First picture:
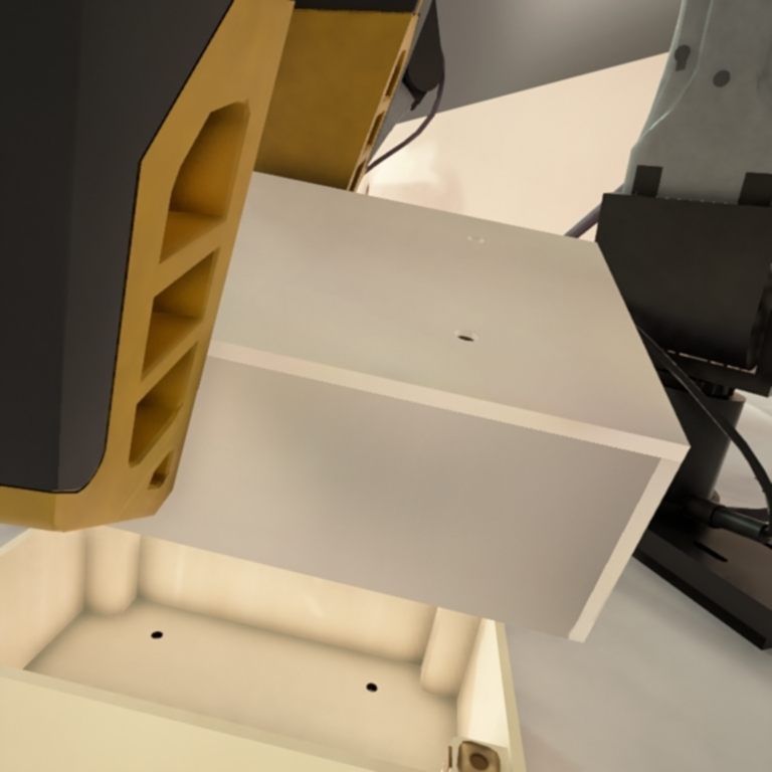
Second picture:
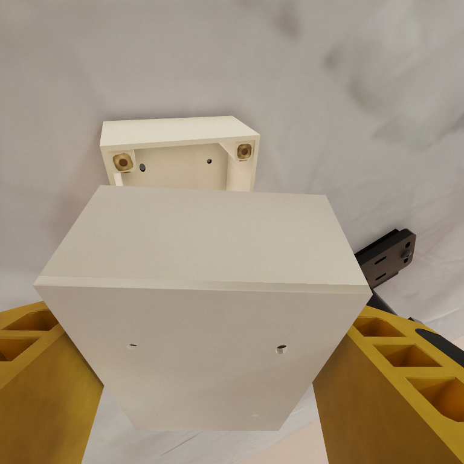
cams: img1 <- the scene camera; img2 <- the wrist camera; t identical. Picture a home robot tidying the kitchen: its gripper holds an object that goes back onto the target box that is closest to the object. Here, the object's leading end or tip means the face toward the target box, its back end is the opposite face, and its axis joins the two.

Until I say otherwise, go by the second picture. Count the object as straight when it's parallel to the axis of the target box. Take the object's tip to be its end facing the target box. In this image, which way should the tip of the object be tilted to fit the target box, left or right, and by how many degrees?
Left, 19 degrees
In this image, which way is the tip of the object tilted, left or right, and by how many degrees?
Right, 19 degrees
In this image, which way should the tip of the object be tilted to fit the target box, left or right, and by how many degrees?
Left, 19 degrees
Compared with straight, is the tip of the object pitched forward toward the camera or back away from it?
The tip is pitched back away from the camera.
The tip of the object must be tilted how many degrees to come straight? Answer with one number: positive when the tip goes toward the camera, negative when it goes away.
+4°
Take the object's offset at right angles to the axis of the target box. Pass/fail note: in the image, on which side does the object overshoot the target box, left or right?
Left
